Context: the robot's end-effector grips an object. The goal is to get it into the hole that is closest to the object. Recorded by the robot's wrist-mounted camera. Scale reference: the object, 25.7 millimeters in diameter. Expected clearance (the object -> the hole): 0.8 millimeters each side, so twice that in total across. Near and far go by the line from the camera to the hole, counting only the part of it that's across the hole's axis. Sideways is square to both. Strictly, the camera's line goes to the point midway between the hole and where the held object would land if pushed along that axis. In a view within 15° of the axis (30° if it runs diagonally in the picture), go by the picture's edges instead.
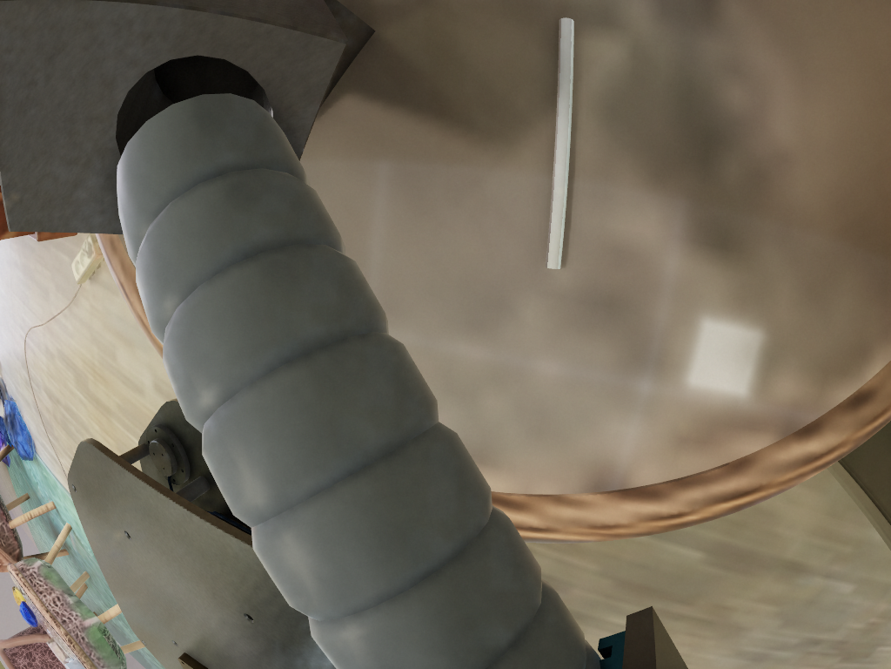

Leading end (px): [198, 163]
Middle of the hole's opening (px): [193, 133]
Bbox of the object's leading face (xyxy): [115, 93, 277, 222]
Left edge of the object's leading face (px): [114, 180]
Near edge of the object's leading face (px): [218, 91]
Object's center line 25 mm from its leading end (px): [257, 307]
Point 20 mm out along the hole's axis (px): [181, 205]
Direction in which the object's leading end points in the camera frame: [-0.52, -0.84, 0.14]
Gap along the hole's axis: 11.6 mm
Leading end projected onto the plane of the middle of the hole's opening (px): [204, 126]
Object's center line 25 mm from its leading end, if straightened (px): [188, 293]
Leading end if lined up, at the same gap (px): [186, 170]
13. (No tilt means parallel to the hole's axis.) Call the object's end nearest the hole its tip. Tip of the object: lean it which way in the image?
Right
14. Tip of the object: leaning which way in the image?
Left
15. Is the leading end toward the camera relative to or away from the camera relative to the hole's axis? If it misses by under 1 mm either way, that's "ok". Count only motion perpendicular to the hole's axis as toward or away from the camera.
Toward
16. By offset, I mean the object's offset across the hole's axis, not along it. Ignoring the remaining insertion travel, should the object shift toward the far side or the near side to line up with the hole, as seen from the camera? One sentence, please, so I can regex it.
It should shift toward the far side.
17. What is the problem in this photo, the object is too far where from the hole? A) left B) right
B
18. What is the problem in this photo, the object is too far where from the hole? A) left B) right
B
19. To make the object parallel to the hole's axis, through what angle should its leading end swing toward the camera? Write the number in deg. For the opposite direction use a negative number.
-10
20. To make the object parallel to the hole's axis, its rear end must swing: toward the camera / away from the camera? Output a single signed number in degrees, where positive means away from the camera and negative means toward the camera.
-10
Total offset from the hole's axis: 2.1 mm
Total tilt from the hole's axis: 22°
